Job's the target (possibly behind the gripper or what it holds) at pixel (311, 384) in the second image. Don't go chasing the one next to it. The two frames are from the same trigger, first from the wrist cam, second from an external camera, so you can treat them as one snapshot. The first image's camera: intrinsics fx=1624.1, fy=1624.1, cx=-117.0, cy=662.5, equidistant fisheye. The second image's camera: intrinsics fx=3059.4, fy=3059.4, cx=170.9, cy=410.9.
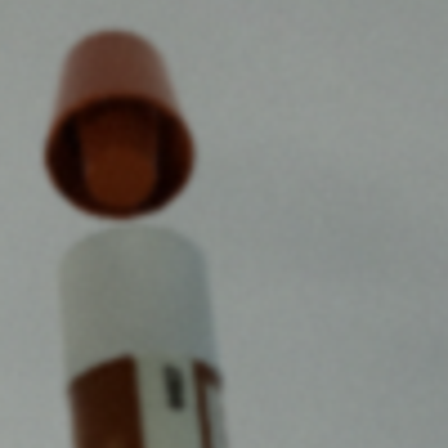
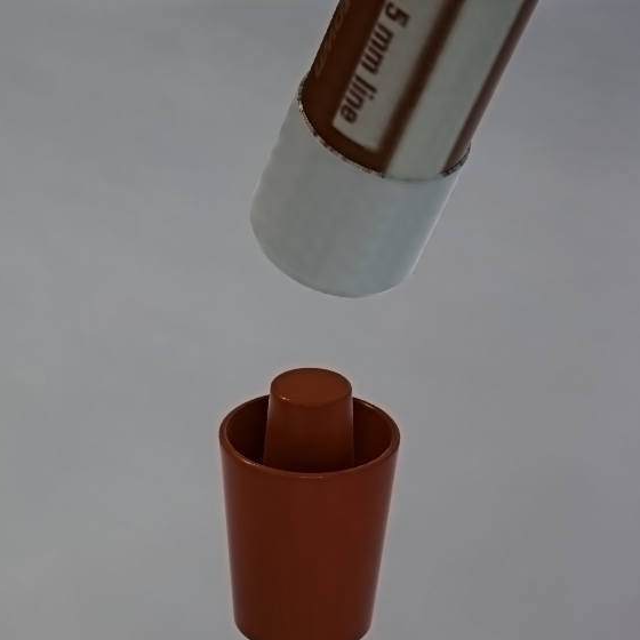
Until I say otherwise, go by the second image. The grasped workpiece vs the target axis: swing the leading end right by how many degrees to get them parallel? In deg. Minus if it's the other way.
+17
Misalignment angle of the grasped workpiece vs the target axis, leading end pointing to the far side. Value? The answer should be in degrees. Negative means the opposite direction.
+18
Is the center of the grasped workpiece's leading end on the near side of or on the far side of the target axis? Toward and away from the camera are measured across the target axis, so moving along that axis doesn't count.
Near side
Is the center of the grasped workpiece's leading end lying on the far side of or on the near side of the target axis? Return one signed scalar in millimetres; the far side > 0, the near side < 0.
-0.9
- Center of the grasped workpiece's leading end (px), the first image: (130, 265)
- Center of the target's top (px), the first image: (121, 179)
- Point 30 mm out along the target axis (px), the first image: (128, 317)
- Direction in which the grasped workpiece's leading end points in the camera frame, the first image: [-0.02, -0.94, 0.33]
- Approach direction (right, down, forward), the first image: [0.09, -0.73, 0.68]
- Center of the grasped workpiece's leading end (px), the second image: (330, 238)
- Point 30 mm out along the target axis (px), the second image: (319, 114)
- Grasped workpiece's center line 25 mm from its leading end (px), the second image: (412, 52)
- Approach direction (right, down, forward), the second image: [-0.01, 0.88, 0.47]
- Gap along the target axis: 17.1 mm
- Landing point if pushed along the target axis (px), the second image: (325, 389)
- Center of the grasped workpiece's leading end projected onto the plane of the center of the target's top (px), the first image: (126, 190)
